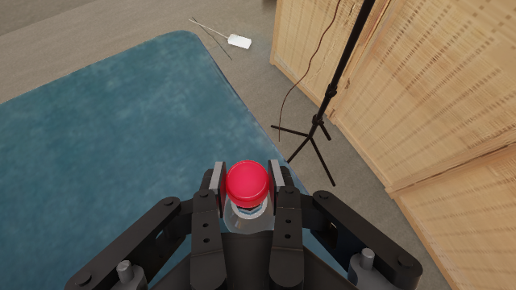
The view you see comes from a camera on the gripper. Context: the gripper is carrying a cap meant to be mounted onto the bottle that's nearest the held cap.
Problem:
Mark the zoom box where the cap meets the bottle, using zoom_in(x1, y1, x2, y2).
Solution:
zoom_in(200, 140, 300, 240)
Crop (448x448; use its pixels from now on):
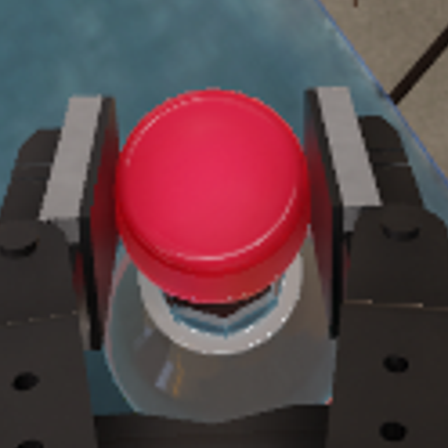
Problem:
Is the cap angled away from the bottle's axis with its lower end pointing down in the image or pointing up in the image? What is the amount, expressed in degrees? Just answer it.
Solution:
Down, 2°
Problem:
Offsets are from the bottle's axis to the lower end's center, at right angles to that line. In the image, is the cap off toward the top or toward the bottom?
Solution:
Top
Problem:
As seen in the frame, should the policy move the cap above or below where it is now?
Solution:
Below
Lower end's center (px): (213, 206)
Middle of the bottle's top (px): (217, 251)
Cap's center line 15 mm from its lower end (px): (211, 180)
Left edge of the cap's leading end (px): (117, 206)
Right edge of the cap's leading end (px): (309, 207)
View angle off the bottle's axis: 12°
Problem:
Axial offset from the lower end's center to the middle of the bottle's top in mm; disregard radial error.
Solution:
Can't tell exactly from nearly end-on: probably 2 to 23 mm. A look from the side would help.
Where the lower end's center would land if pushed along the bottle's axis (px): (217, 231)
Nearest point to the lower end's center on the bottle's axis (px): (213, 228)
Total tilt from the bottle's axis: 2°
